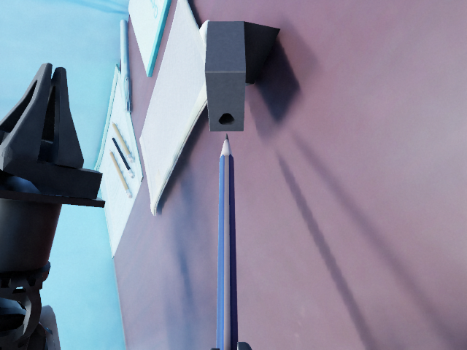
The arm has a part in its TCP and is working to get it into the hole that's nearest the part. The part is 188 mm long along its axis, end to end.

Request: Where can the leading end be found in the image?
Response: x=226, y=133

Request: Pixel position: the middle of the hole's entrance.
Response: x=226, y=119

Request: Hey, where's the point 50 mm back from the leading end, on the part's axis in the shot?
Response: x=226, y=207

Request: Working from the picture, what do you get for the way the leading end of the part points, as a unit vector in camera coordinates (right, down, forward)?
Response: [-0.02, -0.73, 0.68]

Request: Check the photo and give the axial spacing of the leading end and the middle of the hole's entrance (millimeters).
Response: 6.1 mm

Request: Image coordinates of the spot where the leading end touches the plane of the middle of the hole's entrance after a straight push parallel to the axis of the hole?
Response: x=226, y=125

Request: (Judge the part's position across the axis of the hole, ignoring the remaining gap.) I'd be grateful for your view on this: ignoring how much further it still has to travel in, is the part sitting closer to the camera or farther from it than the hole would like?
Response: farther

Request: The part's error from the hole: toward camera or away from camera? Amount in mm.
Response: Away from camera, 4.7 mm.

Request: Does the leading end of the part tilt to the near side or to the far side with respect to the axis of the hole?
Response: Far side

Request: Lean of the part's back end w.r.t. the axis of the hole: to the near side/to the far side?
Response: Near side

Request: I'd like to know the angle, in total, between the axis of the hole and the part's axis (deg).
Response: 8 deg
